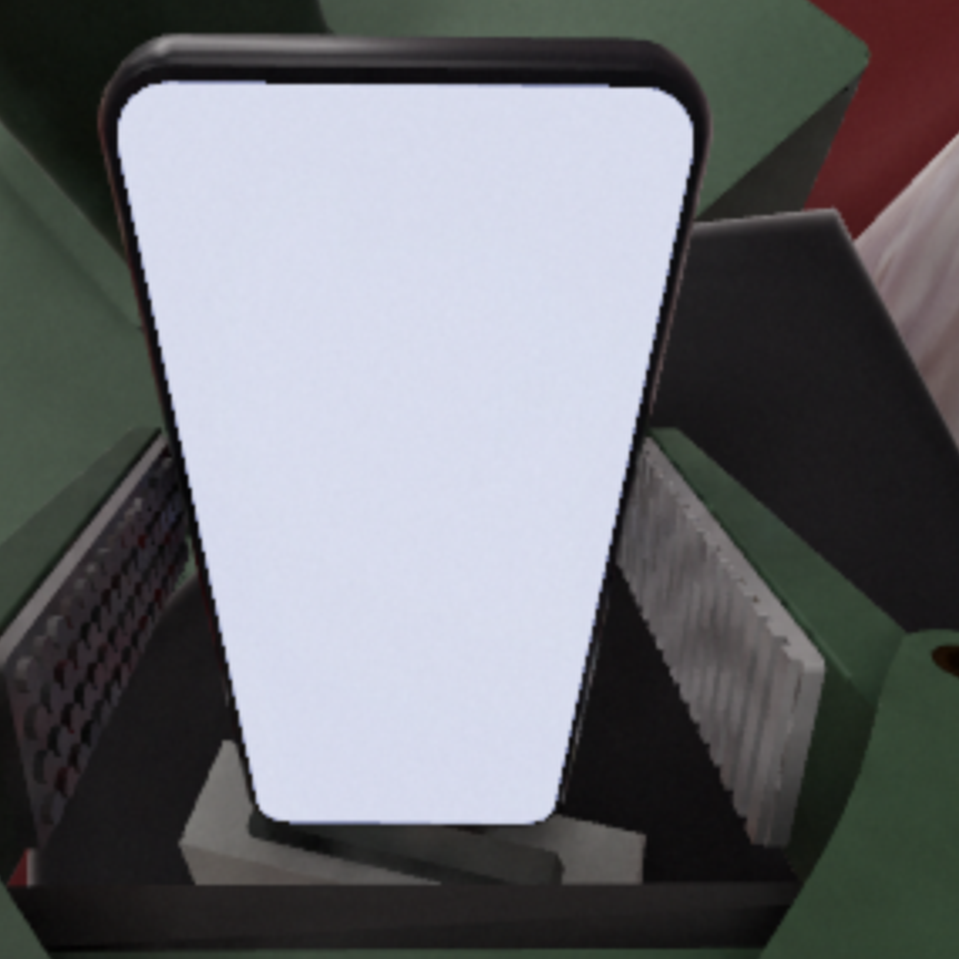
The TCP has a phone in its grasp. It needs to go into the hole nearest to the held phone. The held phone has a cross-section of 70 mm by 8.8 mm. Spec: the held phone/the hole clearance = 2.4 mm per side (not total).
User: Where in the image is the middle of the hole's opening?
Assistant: (403, 844)
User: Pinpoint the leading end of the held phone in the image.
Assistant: (406, 812)
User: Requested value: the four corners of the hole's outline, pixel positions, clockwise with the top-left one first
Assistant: (262, 784), (566, 854), (558, 911), (242, 835)
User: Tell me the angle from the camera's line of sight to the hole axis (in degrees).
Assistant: 25
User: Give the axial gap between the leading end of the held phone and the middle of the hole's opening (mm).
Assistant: 8.3
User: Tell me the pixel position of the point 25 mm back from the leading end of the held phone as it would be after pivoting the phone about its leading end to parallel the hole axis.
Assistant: (406, 756)
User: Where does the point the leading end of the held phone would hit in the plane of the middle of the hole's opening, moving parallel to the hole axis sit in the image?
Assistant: (406, 828)
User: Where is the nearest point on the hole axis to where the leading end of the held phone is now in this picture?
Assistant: (403, 828)
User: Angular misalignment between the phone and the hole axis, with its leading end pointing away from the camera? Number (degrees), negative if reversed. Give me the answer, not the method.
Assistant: -3
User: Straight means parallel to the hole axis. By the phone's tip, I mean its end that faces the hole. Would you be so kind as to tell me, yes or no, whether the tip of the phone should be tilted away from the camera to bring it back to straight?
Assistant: Yes
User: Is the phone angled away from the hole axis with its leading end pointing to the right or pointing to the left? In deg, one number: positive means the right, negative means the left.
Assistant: 0
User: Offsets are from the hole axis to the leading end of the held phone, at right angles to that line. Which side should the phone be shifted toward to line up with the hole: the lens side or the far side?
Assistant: the lens side
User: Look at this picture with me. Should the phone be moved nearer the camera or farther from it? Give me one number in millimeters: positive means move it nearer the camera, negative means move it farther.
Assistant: +4.1 mm
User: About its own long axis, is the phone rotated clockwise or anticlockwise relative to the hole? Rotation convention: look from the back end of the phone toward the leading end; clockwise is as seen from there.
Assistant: anticlockwise
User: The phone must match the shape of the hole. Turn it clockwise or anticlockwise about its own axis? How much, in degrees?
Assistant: 13 deg clockwise
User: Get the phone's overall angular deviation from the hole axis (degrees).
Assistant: 3
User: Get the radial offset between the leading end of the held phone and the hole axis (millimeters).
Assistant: 4.1
